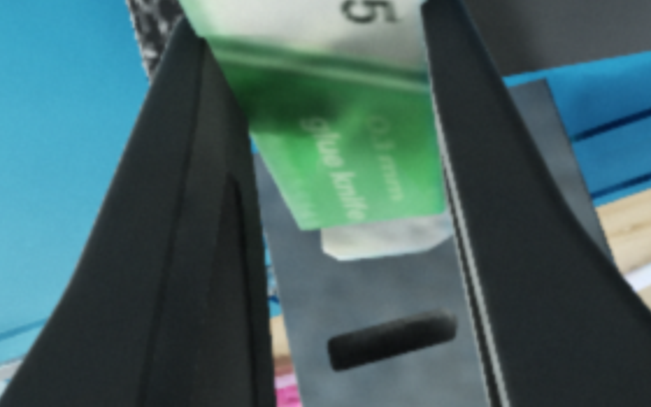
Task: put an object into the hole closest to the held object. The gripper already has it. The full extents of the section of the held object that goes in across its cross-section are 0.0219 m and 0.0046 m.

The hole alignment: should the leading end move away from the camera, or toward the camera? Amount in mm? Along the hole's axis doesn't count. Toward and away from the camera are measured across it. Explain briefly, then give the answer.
Leading end at (387, 255), hole at (393, 338)
Gap along the axis ≈ 23.6 mm
Pushed straight in, it lands at (398, 301)
Its miss has a component of 34.5 px away from the camera
Scale that way ≈ 5.37 px/mm
Offset = 34.5 / 5.37 = 6.4 mm
So: 6.4 mm toward
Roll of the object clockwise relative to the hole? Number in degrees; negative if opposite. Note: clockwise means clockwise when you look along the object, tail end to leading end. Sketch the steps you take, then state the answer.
Across its leading end, its midline runs from (341, 262) to (433, 248)
Matched to the hole, that would run from (342, 267) to (432, 243)
So it's rolled about 7° clockwise
So: 7
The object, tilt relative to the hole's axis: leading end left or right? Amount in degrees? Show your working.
Leading end at (387, 255)
50 mm back along its center line: (348, 102)
If it were straight, that would be at (350, 100)
The difference has a component of 2.5 px left
At about 8.82 px/mm, that's 2.5 / 8.82 = 0.3 mm
Its tail end leans asin(0.3 / 50) = 0° that way
So: 0°
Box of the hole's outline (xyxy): [328, 307, 457, 371]
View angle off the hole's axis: 16°
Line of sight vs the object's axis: 21°
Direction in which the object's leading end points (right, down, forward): [0.04, 0.43, 0.90]
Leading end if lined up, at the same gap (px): (382, 296)
